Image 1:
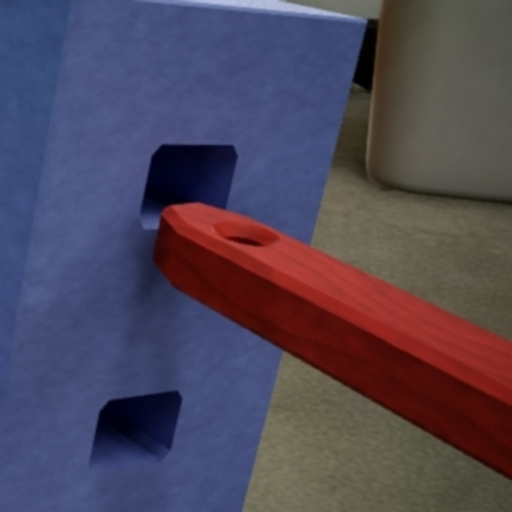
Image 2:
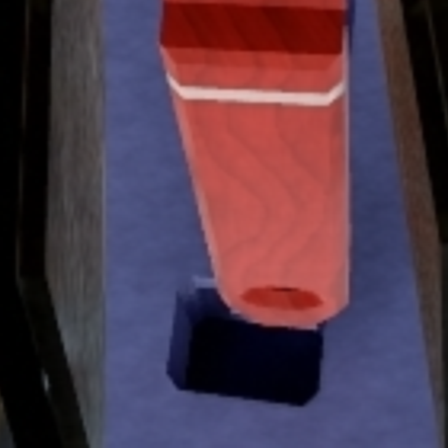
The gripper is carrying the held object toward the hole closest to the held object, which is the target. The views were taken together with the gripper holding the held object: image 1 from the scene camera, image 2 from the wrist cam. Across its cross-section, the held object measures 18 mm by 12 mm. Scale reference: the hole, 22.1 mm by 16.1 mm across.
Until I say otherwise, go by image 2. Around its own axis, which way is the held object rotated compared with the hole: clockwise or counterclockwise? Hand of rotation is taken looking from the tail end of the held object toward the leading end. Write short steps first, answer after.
Across its leading end, its midline runs from [252, 284] to [323, 289]
Matched to the hole, that would run from [252, 282] to [323, 291]
So it's rolled about 3° counterclockwise
=> Counterclockwise
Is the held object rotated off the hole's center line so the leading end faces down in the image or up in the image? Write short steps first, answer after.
Leading end at [287, 286]
50 mm back along its center line: [274, 179]
If it were straight, that would be at [275, 198]
The difference has a component of 19.1 px up in the image
At about 8.14 px/mm, that's 19.1 / 8.14 = 2.3 mm
Its tail end leans asin(2.3 / 50) = 3° that way, so its leading end points down in the image
=> Down
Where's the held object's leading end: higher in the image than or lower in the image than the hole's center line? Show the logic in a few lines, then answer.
Leading end at [287, 286], hole at [246, 340]
Gap along the axis ≈ 3.3 mm
Pushed straight in, it lands at [288, 291]
Its miss has a component of 47.8 px up in the image
Scale that way ≈ 7.07 px/mm
Offset = 47.8 / 7.07 = 6.8 mm
=> Higher
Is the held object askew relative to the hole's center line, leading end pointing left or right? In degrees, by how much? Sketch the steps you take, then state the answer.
Leading end at [287, 286]
50 mm back along its center line: [274, 179]
If it were straight, that would be at [275, 198]
The difference has a component of 0.8 px left
At about 8.12 px/mm, that's 0.8 / 8.12 = 0.1 mm
Its tail end leans asin(0.1 / 50) = 0° that way
=> 0°
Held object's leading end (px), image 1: [172, 231]
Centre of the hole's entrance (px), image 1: [189, 186]
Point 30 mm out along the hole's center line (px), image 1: [312, 236]
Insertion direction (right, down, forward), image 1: [-0.54, -0.36, 0.76]
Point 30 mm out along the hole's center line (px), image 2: [236, 296]
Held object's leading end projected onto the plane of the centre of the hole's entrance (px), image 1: [160, 226]
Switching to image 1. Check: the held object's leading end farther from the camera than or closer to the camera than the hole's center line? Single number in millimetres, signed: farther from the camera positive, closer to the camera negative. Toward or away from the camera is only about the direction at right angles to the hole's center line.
-2.7
